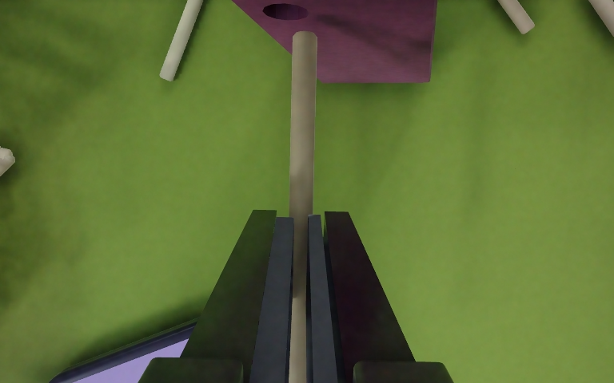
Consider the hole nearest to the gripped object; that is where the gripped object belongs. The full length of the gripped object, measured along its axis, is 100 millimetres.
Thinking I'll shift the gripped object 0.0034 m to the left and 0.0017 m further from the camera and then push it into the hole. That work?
Yes. It's already straight, so go ahead.
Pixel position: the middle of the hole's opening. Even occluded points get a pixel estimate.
(285, 12)
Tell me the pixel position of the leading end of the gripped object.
(305, 33)
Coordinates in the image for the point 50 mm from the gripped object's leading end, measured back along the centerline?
(298, 321)
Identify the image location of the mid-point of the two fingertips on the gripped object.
(299, 253)
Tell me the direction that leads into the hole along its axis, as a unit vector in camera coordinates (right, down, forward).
[0.05, -1.00, -0.05]
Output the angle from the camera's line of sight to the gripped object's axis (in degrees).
73 deg
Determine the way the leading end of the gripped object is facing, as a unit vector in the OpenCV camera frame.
[0.02, -1.00, -0.06]
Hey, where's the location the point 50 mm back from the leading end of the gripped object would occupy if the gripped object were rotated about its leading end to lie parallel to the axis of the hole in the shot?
(292, 322)
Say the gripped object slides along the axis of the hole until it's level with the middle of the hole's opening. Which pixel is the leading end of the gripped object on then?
(306, 10)
